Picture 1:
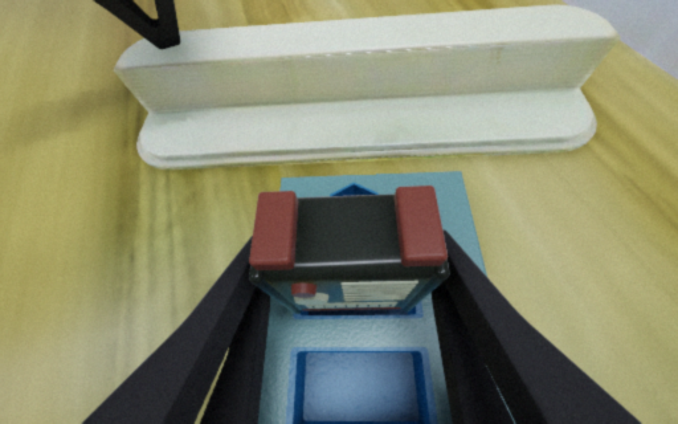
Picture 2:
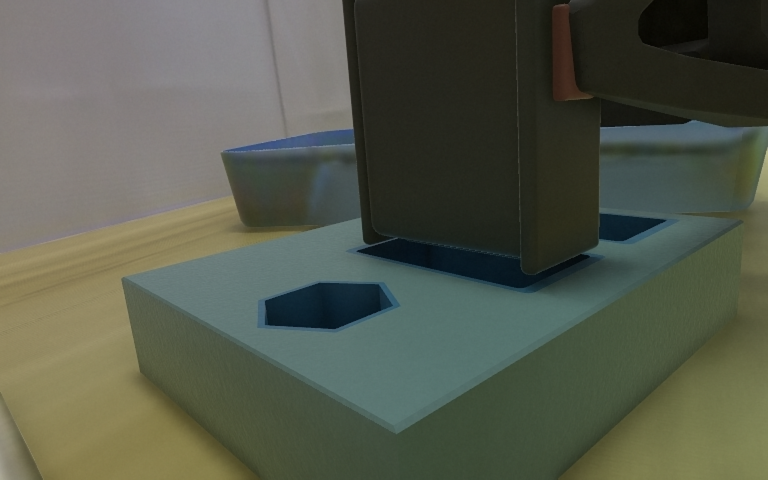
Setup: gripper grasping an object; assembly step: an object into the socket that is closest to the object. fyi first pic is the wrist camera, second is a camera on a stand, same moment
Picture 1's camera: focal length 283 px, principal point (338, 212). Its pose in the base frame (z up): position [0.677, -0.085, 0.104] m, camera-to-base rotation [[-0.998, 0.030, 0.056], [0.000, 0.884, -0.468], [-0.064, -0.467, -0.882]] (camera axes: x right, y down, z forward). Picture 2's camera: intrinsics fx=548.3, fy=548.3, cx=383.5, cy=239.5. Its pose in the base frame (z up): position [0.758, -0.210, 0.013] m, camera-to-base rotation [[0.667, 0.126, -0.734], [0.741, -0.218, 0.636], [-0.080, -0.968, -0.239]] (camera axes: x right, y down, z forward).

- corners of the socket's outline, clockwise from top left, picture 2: (353, 251), (426, 229), (592, 255), (522, 289)
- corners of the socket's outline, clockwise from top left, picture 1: (303, 257), (409, 254), (416, 314), (299, 315)
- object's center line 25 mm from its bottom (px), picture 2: (467, 140)
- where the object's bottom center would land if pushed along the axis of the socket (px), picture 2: (472, 255)
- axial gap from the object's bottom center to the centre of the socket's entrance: 1.1 mm
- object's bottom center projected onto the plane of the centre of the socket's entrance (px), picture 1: (350, 284)
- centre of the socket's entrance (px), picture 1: (356, 284)
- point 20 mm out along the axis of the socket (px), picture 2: (460, 168)
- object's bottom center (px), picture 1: (350, 283)
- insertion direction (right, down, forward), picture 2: [0.08, 0.97, 0.24]
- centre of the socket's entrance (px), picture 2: (464, 253)
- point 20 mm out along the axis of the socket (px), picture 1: (356, 271)
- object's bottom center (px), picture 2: (472, 250)
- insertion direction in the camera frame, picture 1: [0.06, 0.47, 0.88]
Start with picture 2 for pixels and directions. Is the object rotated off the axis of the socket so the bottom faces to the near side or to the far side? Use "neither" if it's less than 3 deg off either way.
neither
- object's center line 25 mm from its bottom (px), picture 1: (349, 267)
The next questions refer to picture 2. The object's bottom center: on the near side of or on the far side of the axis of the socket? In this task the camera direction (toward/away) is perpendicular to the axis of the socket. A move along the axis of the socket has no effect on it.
near side
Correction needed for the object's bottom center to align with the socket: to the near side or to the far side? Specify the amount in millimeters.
1.7 mm to the far side
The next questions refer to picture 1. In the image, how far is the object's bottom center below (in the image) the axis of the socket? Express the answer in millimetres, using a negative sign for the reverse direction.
-0.1
